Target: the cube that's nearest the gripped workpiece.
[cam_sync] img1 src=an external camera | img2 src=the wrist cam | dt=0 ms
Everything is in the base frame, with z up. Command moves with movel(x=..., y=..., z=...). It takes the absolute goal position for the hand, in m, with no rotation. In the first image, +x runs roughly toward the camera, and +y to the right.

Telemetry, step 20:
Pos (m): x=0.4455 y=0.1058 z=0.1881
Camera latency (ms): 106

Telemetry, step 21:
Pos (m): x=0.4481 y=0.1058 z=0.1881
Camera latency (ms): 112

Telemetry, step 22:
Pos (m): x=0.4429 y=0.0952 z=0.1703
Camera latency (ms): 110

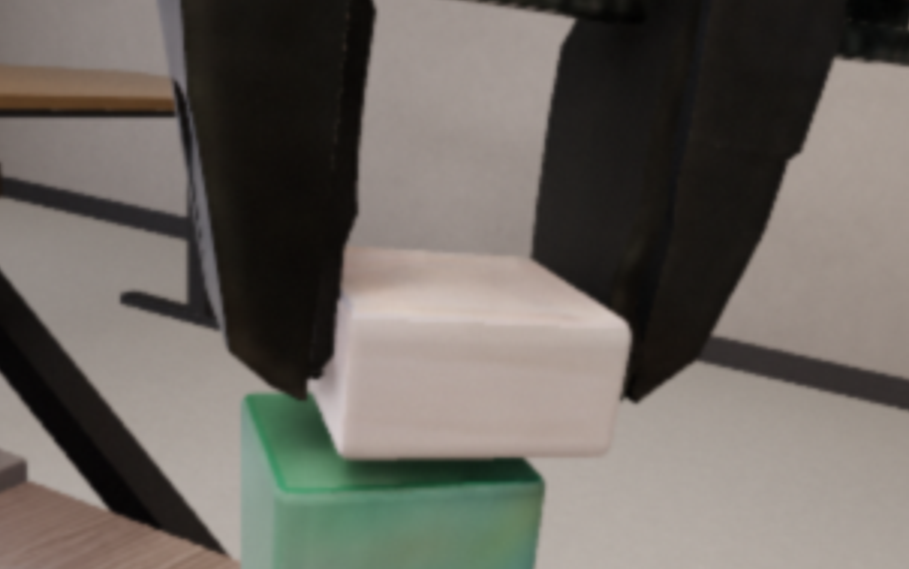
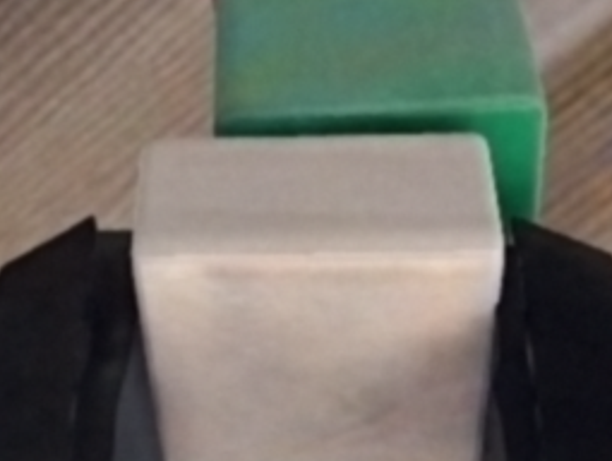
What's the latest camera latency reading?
110 ms
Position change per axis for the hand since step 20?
x=-0.0026 y=-0.0106 z=-0.0178
